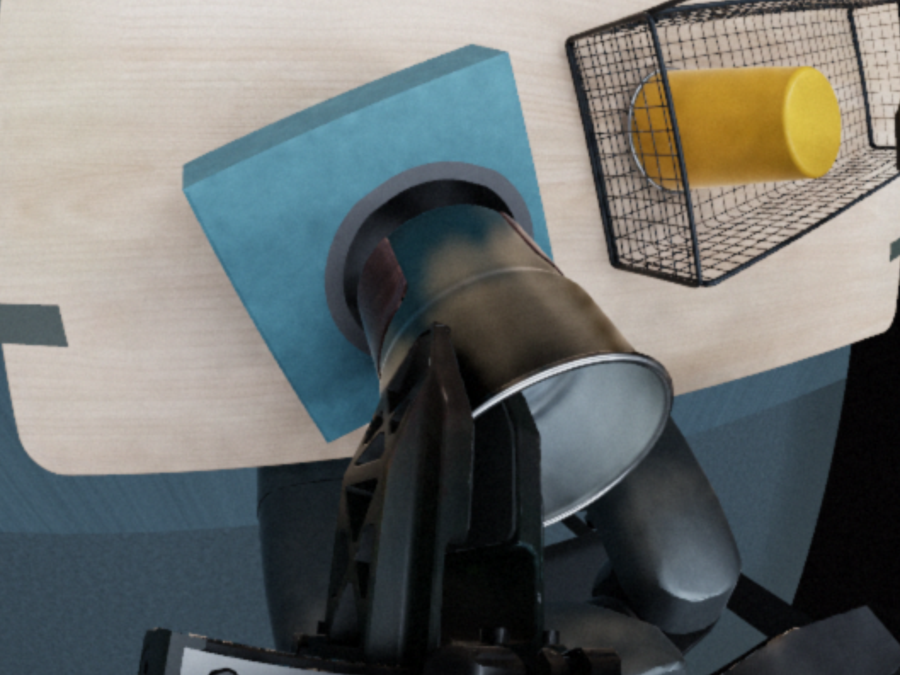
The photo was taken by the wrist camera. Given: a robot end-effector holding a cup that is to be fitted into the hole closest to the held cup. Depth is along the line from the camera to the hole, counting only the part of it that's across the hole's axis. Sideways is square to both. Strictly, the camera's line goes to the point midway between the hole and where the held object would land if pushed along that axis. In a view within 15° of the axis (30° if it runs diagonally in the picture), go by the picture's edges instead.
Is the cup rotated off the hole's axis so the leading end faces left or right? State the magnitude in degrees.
Right, 9°

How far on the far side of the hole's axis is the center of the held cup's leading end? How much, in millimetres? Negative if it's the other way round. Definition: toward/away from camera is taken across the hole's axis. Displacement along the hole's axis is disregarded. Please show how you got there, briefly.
Leading end at (445, 280), hole at (436, 269)
Gap along the axis ≈ 10.0 mm
Pushed straight in, it lands at (434, 268)
Its miss has a component of 1.3 px towards the camera
Scale that way ≈ 2.17 px/mm
Offset = 1.3 / 2.17 = 0.6 mm
Answer: -0.6

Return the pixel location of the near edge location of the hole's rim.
(378, 205)

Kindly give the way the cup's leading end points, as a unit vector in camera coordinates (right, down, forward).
[-0.33, -0.52, 0.79]

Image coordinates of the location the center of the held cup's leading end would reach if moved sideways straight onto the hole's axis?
(447, 280)
